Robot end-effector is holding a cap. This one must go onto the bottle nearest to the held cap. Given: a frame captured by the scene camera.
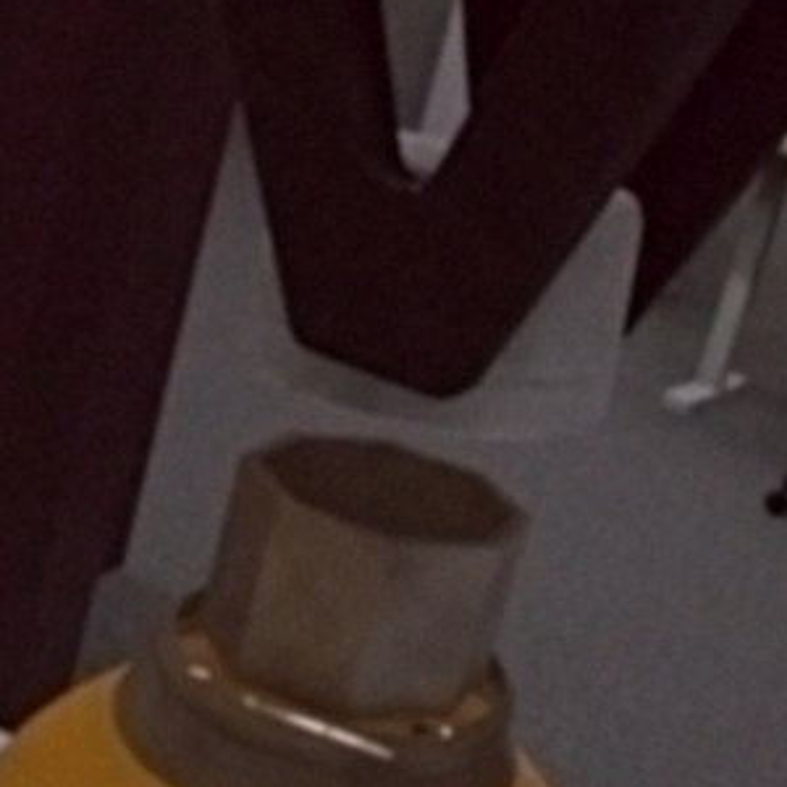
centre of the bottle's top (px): (391, 487)
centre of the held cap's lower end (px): (429, 378)
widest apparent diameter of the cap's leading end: 368 px
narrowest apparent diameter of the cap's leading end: 93 px
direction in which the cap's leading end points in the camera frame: [-0.23, 0.95, 0.20]
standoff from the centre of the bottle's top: 11 mm
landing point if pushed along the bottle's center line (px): (397, 489)
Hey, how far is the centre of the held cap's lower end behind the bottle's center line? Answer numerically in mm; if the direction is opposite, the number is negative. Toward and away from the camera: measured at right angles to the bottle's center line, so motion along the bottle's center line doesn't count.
0
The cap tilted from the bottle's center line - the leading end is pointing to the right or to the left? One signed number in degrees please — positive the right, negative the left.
4.3
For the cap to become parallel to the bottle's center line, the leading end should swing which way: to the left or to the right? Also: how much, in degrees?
left, 4.3 degrees
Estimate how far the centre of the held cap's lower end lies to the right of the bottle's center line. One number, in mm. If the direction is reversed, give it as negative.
1
